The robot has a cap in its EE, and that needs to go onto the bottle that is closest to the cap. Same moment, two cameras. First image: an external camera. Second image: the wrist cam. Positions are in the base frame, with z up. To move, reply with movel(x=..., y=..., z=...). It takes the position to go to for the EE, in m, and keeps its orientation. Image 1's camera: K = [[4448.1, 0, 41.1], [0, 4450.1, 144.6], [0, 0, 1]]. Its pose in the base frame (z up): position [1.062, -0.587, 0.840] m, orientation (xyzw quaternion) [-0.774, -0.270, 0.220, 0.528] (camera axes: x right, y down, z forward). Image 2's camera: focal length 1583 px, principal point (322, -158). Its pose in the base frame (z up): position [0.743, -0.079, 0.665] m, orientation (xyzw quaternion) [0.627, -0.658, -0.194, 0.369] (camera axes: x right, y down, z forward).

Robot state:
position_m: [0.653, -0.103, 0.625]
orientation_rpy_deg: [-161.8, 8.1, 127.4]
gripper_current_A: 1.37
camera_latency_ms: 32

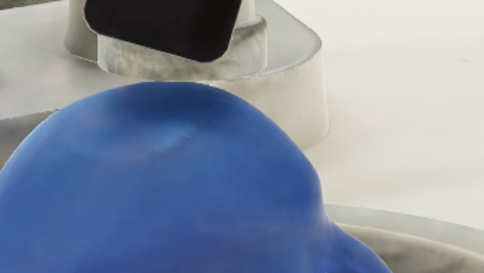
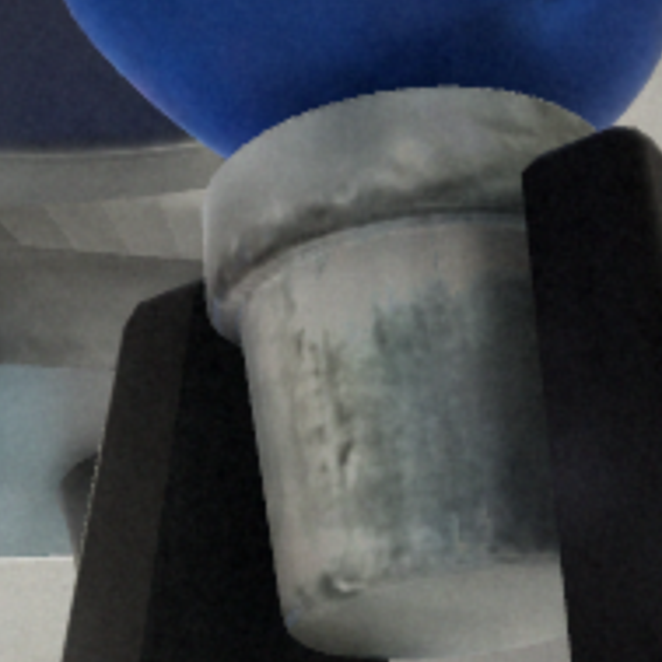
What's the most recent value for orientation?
[-161.8, 8.1, 127.4]
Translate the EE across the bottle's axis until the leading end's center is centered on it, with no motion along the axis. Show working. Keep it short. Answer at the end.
Now at [0.653, -0.103, 0.625]
Move by [-0.002, -0.004, 0.000]
x: 0.653 - 0.002 = 0.651
y: -0.103 - 0.004 = -0.107
z: 0.625 + 0.000 = 0.625
Final answer: movel(x=0.651, y=-0.107, z=0.625)
